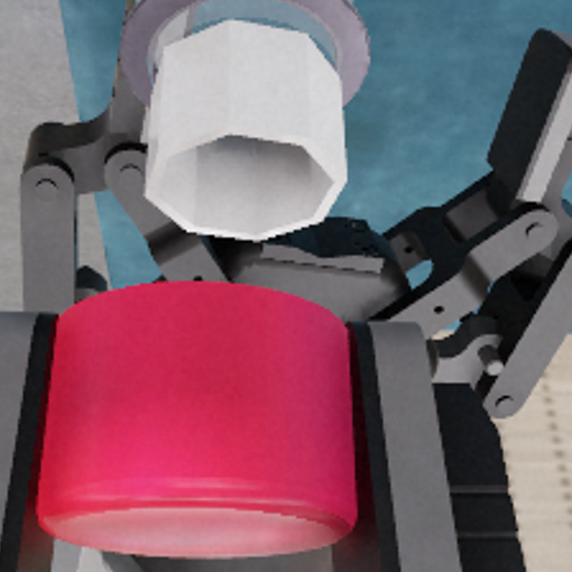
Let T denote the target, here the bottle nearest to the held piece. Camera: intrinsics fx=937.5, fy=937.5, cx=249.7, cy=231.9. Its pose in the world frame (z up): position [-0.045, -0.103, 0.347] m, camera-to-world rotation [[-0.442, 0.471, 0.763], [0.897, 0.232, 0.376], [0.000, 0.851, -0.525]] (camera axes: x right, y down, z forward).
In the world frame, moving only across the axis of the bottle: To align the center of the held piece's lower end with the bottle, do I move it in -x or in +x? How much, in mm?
+x, 4 mm
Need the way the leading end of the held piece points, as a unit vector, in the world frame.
[-0.07, -0.02, -1.00]
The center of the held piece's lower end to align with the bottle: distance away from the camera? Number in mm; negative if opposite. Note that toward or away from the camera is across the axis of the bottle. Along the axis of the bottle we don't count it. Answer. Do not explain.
+6
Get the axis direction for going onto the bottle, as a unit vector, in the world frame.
[0.00, 0.00, -1.00]
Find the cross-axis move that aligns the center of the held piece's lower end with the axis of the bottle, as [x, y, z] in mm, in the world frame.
[3.5, 6.4, 0.0]
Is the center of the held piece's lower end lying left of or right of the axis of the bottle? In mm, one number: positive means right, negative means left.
-4
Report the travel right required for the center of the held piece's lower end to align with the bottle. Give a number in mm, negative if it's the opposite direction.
+4
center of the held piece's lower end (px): (202, 342)
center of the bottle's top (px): (244, 188)
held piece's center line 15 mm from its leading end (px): (197, 491)
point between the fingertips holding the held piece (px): (199, 415)
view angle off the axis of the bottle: 56 degrees
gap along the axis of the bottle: 23 mm
